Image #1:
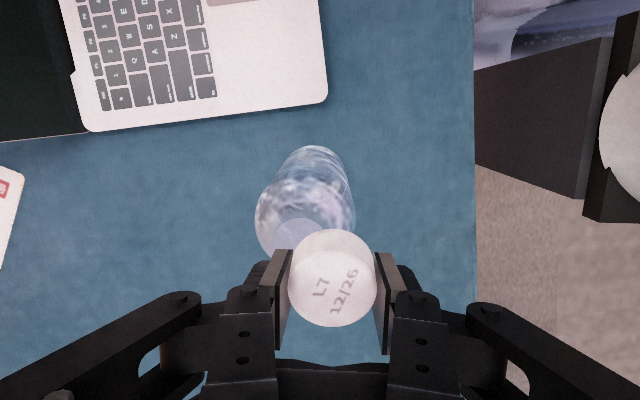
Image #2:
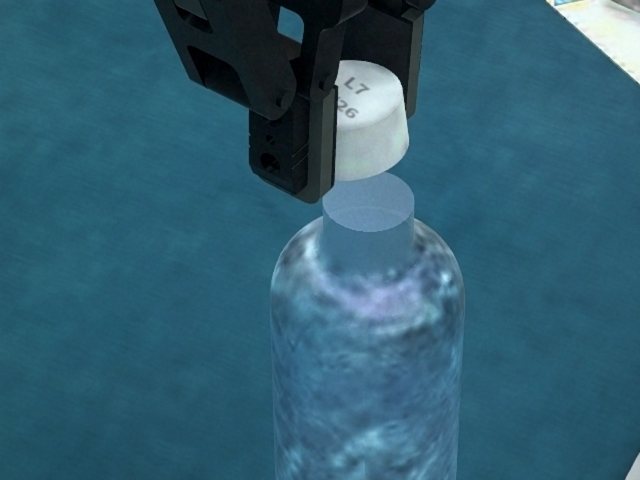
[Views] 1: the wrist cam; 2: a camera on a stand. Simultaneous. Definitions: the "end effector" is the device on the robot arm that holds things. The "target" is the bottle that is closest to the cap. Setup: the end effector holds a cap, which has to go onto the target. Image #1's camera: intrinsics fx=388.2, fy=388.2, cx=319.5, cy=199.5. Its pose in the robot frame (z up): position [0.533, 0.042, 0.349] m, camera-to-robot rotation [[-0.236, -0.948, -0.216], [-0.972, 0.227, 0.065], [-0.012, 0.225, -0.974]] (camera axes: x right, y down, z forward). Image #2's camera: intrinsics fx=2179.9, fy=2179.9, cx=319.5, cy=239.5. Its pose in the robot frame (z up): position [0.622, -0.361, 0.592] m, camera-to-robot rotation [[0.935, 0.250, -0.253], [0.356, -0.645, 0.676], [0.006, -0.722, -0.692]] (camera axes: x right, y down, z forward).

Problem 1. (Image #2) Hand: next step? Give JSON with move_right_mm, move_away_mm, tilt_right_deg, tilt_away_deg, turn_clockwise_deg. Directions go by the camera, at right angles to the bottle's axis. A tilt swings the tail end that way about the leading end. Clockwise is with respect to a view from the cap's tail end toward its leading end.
{"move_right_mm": 5.6, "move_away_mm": 13.6, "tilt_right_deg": 6, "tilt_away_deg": -5, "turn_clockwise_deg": 0}
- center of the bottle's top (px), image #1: (300, 244)
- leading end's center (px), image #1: (332, 265)
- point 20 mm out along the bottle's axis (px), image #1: (297, 260)
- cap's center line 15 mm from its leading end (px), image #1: (332, 287)
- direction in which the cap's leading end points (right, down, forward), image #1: [0.03, -0.36, 0.93]
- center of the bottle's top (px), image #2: (368, 200)
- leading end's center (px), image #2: (349, 145)
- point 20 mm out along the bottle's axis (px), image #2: (369, 146)
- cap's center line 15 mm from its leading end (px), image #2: (344, 99)
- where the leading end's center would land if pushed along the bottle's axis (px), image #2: (347, 232)
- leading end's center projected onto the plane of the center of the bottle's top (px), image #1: (331, 238)
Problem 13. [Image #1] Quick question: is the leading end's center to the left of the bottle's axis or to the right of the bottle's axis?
right
